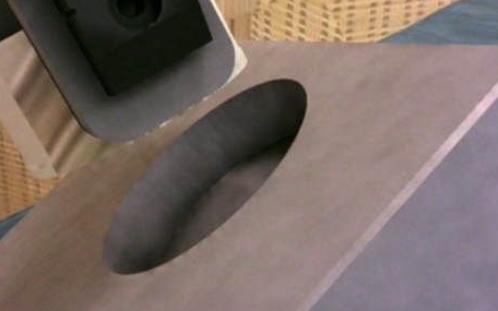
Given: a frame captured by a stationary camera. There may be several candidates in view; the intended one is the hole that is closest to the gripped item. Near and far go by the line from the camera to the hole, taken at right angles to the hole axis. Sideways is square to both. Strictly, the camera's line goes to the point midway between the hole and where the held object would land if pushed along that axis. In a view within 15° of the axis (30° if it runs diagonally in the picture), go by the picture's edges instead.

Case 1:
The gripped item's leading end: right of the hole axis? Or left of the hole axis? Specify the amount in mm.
0.9 mm left
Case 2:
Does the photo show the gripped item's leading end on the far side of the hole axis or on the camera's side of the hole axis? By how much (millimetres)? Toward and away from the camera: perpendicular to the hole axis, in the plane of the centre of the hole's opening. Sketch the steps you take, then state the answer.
Leading end at (140, 115), hole at (200, 170)
Gap along the axis ≈ 12.1 mm
Pushed straight in, it lands at (189, 166)
Its miss has a component of 10.9 px away from the camera
Scale that way ≈ 2.11 px/mm
Offset = 10.9 / 2.11 = 5.2 mm
Answer: 5.2 mm to the far side
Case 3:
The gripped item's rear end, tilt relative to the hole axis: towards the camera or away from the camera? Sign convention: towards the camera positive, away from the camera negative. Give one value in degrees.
-6
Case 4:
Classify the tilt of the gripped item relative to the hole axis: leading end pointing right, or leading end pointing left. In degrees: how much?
14° left
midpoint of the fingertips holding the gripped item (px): (116, 81)
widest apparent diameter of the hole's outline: 267 px
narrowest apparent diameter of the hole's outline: 94 px
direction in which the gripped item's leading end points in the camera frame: [0.45, 0.86, 0.24]
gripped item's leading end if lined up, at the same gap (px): (150, 117)
